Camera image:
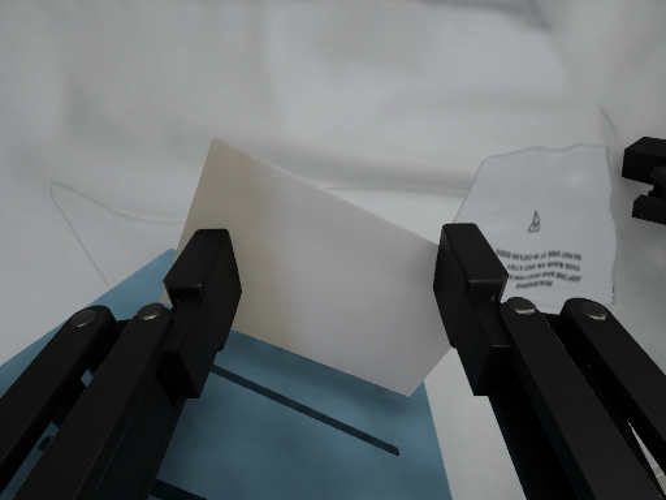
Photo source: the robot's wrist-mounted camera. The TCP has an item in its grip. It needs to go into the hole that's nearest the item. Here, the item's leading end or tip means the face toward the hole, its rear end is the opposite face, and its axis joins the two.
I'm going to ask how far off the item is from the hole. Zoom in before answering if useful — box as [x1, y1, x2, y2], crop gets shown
[50, 90, 460, 500]
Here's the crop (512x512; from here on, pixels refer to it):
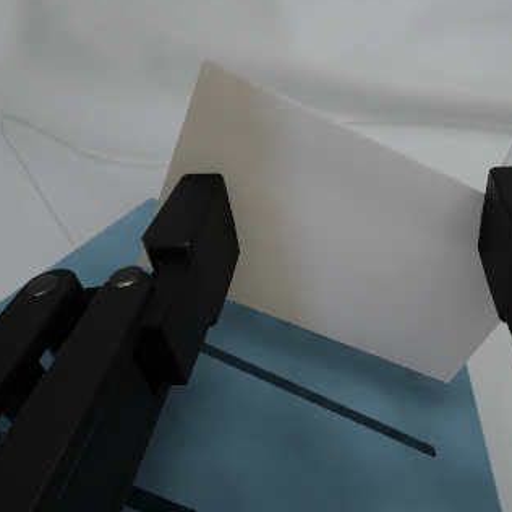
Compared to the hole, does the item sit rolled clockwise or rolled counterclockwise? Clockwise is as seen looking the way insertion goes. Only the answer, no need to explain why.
counterclockwise
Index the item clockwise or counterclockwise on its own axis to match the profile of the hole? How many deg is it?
clockwise, 5 degrees
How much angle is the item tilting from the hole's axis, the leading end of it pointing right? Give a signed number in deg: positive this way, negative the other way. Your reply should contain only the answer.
0
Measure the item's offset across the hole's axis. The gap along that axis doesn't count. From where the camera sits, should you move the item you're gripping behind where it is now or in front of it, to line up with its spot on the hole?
In front
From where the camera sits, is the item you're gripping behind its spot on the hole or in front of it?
Behind
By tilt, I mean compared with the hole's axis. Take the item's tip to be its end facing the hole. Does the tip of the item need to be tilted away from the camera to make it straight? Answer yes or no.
no
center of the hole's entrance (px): [283, 383]
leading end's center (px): [304, 327]
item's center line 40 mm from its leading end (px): [390, 177]
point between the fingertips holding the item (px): [355, 216]
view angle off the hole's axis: 45 degrees
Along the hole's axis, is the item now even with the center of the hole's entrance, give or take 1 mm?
no
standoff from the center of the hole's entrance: 11 mm
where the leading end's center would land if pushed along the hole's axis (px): [284, 360]
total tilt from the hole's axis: 4 degrees
